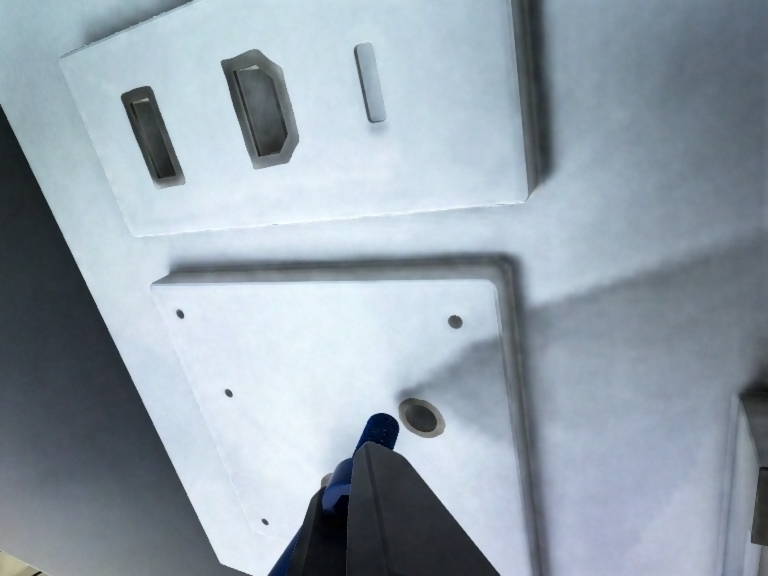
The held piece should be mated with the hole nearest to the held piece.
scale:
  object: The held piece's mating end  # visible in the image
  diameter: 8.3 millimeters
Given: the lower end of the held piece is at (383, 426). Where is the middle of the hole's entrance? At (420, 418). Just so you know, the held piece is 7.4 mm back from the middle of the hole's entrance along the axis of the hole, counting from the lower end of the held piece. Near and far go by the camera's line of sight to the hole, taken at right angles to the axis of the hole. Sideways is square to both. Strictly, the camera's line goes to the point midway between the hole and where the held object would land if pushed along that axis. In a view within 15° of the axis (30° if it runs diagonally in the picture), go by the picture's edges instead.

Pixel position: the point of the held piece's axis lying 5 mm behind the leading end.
(379, 437)
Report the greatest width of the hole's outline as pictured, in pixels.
35
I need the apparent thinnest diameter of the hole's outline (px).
24
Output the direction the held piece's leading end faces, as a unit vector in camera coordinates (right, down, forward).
[0.21, -0.30, 0.93]
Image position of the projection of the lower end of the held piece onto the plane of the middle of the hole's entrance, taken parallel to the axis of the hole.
(395, 407)
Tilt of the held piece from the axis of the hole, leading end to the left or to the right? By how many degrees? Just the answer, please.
8 degrees left
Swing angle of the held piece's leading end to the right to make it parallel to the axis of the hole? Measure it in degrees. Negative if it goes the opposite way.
8
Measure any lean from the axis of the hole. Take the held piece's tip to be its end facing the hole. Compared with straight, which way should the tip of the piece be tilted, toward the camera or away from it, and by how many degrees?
Toward the camera, 14°
